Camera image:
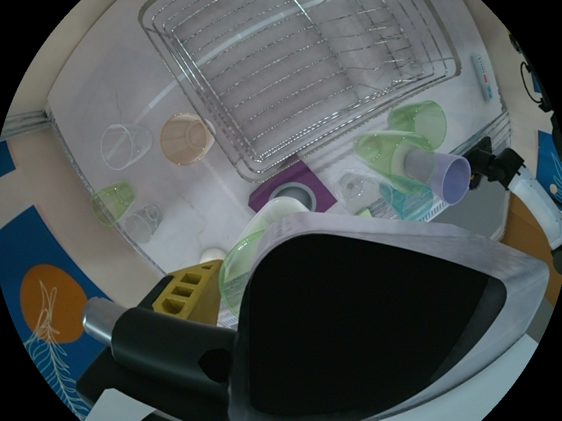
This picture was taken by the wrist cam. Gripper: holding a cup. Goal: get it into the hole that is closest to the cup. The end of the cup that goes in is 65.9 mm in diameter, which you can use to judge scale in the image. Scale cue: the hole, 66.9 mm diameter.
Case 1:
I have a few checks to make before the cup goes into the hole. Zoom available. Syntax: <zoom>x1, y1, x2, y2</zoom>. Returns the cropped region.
<zoom>220, 140, 340, 260</zoom>
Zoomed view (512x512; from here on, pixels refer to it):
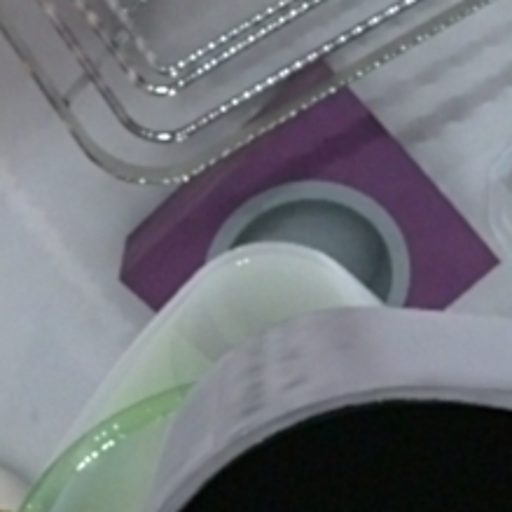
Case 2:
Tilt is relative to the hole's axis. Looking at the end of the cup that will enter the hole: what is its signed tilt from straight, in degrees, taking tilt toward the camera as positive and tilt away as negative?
-11°
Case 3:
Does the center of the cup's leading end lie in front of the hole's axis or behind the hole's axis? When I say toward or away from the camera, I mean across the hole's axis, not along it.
in front
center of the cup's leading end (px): (272, 342)
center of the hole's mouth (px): (308, 280)
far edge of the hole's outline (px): (325, 353)
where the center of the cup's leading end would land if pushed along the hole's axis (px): (253, 239)
